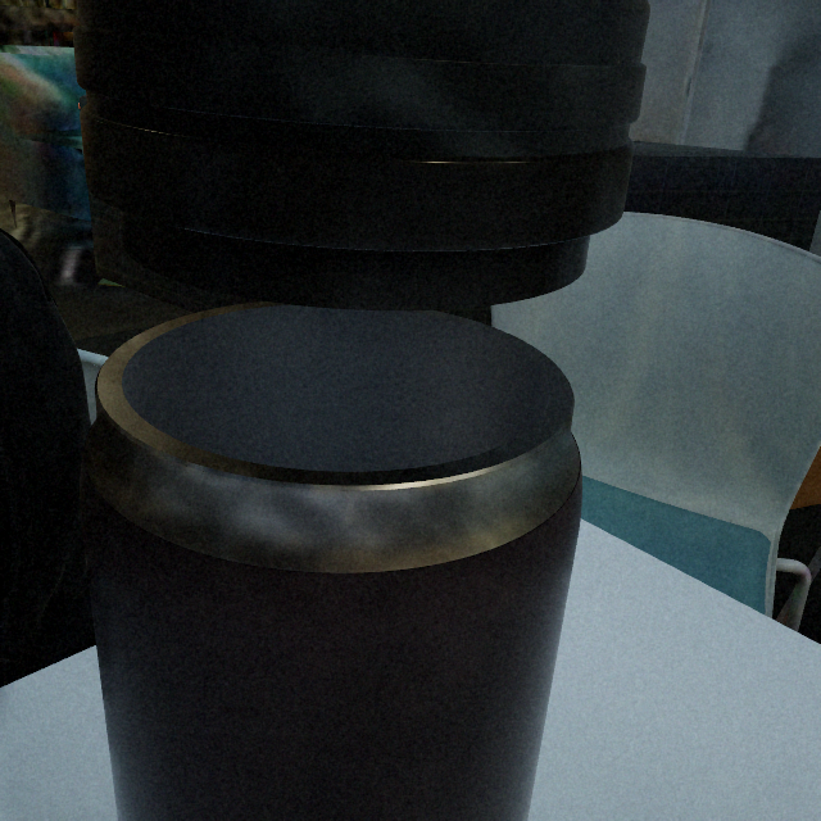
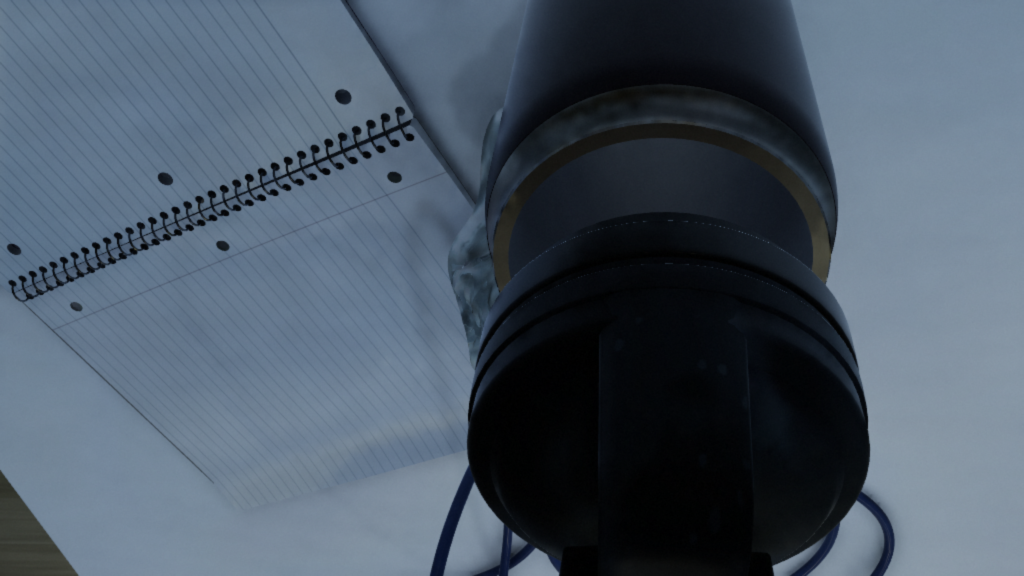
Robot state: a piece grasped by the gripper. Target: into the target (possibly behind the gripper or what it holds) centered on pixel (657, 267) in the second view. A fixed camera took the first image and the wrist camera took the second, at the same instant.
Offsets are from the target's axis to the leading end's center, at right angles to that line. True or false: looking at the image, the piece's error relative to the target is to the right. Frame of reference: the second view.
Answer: True

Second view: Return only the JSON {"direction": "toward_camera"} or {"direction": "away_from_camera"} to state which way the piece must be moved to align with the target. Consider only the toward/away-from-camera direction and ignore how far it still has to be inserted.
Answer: {"direction": "toward_camera"}
